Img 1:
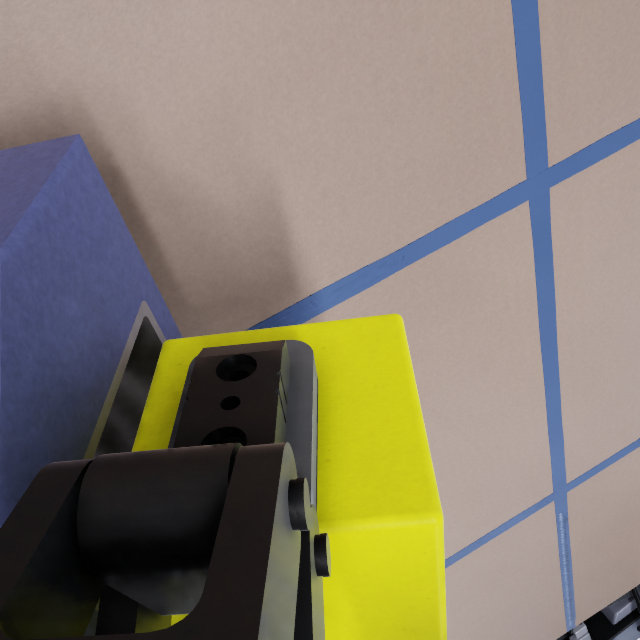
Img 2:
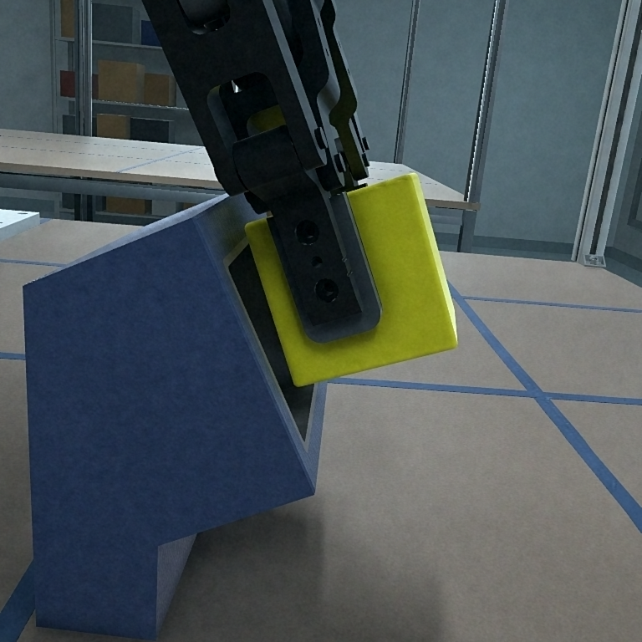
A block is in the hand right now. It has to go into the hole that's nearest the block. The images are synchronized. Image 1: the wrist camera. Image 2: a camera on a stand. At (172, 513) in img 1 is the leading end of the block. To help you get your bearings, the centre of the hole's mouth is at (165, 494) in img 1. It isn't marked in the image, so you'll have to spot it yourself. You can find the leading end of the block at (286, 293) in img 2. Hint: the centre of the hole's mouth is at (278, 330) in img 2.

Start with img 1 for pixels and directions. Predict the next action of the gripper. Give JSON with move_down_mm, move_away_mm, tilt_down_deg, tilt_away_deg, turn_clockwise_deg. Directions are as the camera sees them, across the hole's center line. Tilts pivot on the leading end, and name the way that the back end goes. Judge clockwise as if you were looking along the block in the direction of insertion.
{"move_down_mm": -4.0, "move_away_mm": 10.0, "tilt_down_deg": 0, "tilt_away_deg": -7, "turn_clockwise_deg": -6}
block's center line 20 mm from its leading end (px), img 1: (273, 503)
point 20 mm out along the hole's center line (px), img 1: (254, 485)
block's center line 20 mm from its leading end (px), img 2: (345, 277)
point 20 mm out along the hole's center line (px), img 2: (336, 308)
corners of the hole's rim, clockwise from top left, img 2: (256, 235), (315, 376), (304, 443), (227, 267)
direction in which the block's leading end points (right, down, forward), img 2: [-0.94, 0.25, 0.22]
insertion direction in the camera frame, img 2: [-0.93, 0.34, 0.15]
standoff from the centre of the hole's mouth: 6.1 mm
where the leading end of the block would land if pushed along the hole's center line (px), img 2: (269, 300)
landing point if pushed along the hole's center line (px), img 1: (144, 516)
